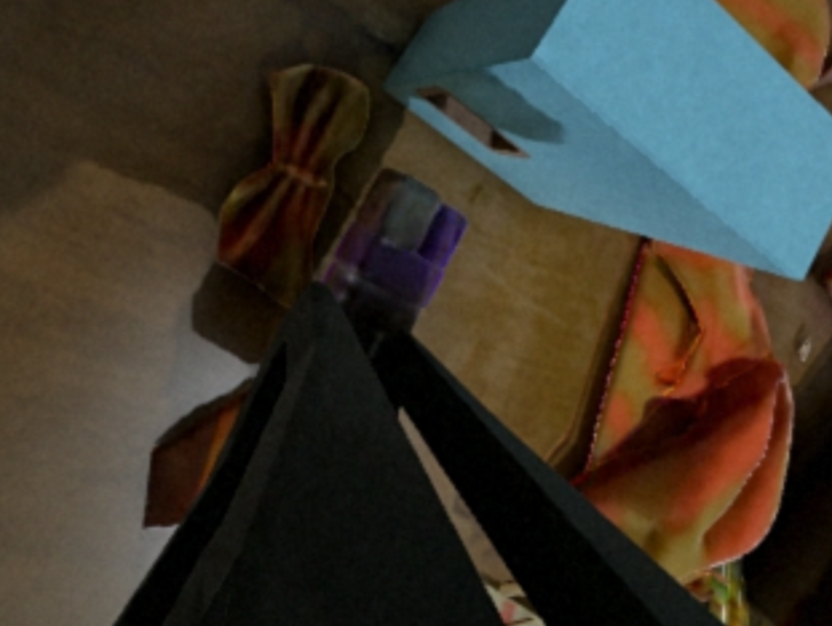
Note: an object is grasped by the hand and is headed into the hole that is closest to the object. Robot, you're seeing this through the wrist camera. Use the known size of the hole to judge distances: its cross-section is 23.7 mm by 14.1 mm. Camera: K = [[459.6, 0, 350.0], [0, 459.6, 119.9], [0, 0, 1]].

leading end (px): [427, 189]
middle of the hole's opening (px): [470, 123]
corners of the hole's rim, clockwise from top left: [421, 95], [446, 93], [523, 152], [490, 148]
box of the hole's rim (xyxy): [421, 93, 523, 152]
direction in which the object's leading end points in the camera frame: [0.49, -0.86, 0.14]
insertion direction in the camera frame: [0.56, -0.82, 0.13]
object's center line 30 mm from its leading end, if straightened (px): [354, 303]
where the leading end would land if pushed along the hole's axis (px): [472, 119]

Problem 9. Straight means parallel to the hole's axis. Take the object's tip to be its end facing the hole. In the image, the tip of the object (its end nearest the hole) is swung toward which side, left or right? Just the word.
left

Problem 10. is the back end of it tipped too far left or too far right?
right

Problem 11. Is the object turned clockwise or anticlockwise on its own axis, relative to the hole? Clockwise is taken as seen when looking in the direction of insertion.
clockwise

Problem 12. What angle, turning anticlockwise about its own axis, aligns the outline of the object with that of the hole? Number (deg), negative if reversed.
+11.5

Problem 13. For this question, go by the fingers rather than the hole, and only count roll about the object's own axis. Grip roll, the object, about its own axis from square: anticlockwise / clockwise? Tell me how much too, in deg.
clockwise, 10.9°

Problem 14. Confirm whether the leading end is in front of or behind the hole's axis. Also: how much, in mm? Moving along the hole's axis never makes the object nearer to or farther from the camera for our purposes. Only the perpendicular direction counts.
Can't tell exactly from this view: probably between 11.0 mm in front and 0.0 mm. A closer look or another angle would help.

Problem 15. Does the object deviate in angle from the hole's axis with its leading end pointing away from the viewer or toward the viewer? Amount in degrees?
toward, 0.7°
